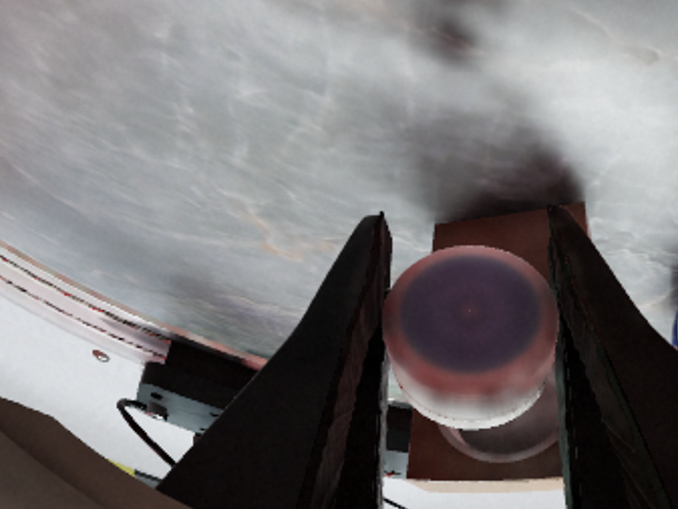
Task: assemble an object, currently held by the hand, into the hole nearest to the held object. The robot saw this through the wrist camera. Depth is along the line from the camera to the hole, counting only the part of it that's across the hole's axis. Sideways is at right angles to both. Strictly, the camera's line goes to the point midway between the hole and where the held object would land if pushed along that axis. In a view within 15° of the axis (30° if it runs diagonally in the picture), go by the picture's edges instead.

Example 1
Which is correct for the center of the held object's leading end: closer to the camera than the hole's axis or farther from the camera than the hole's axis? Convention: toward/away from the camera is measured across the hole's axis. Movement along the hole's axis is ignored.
Closer
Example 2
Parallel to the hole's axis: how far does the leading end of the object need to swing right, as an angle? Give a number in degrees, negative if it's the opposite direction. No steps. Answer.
+13
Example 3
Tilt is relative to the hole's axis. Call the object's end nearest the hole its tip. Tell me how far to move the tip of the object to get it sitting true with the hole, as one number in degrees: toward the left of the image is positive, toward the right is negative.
-13°
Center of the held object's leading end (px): (472, 357)
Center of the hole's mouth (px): (504, 392)
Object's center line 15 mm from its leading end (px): (470, 322)
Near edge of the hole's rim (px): (543, 440)
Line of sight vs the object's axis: 24 degrees
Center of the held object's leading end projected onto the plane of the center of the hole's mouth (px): (505, 400)
